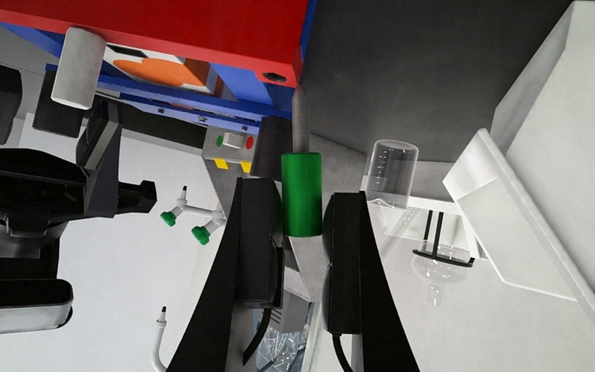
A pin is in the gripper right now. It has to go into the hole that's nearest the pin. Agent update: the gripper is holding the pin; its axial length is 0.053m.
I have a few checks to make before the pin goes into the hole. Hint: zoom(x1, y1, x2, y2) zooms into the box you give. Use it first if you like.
zoom(230, 50, 350, 170)
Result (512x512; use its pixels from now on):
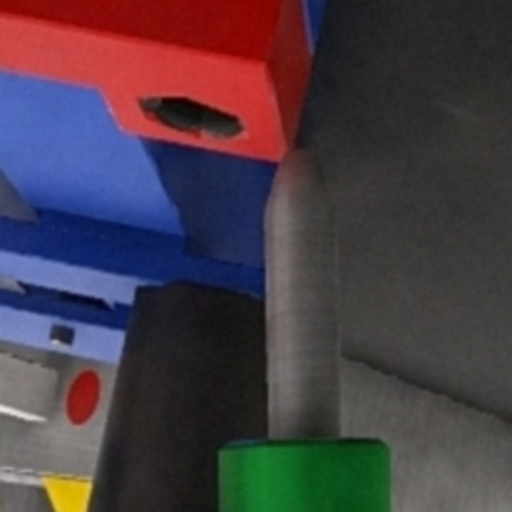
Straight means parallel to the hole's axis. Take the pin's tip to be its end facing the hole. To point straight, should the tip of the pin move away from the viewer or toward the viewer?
away
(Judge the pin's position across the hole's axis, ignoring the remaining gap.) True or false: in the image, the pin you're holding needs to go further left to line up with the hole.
True
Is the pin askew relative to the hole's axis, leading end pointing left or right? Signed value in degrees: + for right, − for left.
-14
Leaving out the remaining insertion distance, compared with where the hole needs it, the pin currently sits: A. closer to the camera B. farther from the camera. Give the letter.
A
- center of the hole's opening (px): [192, 118]
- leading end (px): [299, 151]
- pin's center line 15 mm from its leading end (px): [303, 333]
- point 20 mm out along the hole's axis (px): [142, 343]
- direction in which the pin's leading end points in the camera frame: [-0.02, -1.00, -0.03]
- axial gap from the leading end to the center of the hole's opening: 2.6 mm
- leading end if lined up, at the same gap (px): [185, 147]
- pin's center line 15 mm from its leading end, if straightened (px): [260, 327]
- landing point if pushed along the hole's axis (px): [306, 121]
